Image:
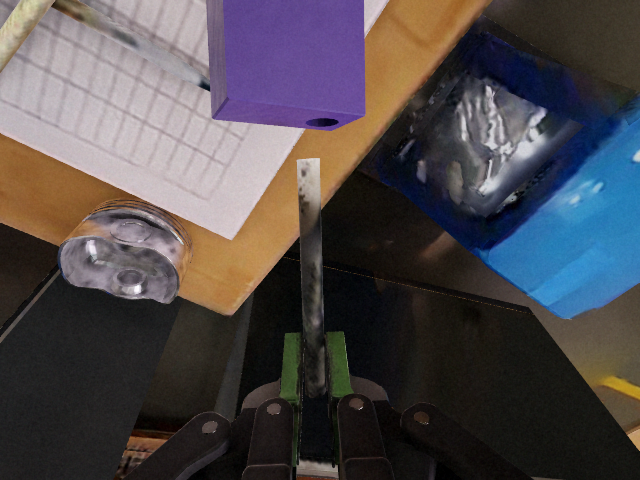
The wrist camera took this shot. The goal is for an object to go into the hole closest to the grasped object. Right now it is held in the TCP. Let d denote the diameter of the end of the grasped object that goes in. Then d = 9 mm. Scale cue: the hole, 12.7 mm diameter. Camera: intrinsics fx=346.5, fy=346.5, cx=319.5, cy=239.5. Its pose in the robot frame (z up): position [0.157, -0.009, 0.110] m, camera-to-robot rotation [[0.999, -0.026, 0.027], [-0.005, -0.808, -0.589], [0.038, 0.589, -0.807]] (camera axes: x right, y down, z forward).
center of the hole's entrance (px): (322, 122)
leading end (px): (308, 158)
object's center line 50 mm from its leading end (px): (312, 282)
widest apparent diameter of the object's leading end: 23 px
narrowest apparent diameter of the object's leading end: 1 px
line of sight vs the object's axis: 87 degrees
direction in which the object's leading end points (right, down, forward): [-0.03, -0.98, -0.17]
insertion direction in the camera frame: [-0.02, -1.00, -0.08]
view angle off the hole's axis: 76 degrees
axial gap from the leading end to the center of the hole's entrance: 13.2 mm
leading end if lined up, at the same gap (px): (322, 157)
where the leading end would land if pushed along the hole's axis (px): (307, 124)

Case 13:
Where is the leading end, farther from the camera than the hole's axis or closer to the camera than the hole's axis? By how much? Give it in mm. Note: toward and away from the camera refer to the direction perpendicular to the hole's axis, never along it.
farther, 1.8 mm

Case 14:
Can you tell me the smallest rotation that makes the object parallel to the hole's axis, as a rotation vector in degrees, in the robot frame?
[-5, 0, 0]

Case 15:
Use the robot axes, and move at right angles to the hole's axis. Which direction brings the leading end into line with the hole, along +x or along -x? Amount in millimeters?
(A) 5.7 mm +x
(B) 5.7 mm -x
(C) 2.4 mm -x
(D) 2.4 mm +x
A

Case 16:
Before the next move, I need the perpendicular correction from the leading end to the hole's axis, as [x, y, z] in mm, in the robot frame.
[5.7, 1.0, 1.7]

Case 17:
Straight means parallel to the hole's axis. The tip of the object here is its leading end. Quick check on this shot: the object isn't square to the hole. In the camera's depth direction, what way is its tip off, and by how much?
Toward the camera, 5°

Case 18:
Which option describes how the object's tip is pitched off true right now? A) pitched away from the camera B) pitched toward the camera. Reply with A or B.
B

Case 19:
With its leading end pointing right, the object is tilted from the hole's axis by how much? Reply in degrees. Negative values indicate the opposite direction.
0
